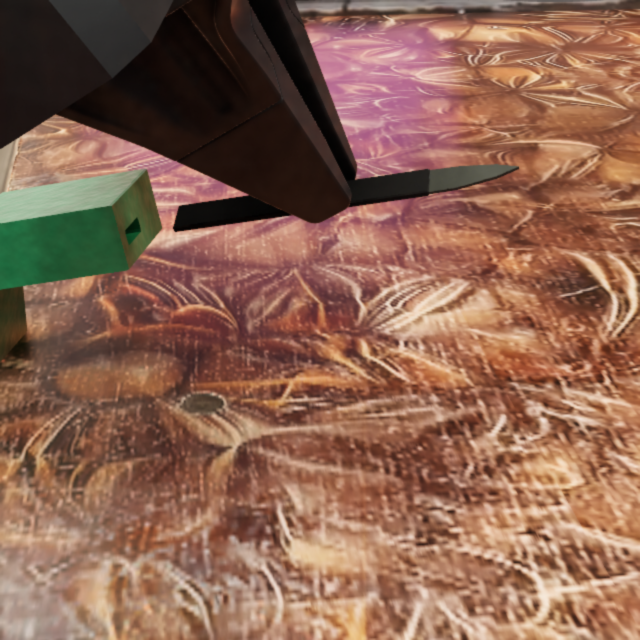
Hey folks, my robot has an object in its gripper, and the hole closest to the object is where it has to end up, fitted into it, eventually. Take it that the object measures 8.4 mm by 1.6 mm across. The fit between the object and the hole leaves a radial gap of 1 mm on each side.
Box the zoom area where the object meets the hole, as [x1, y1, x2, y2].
[120, 130, 330, 340]
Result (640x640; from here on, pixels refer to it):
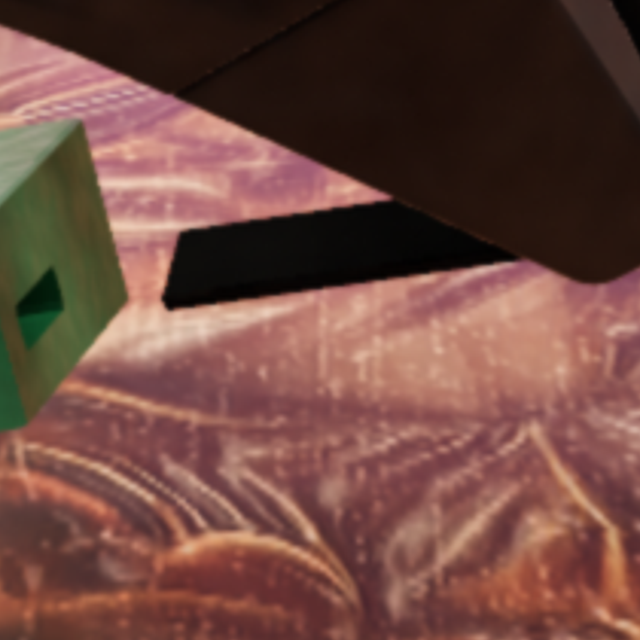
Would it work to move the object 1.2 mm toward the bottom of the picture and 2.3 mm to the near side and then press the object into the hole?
No. Roll the object 21.0° clockwise, as seen from its rear end. Then make that move, and push it straight in.
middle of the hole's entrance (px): (40, 307)
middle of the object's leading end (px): (172, 270)
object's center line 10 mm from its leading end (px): (295, 252)
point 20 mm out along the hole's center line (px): (288, 268)
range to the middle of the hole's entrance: 32.0 cm
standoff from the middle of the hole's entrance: 10.2 mm
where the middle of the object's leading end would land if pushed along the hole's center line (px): (47, 290)
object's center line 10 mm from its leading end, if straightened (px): (296, 251)
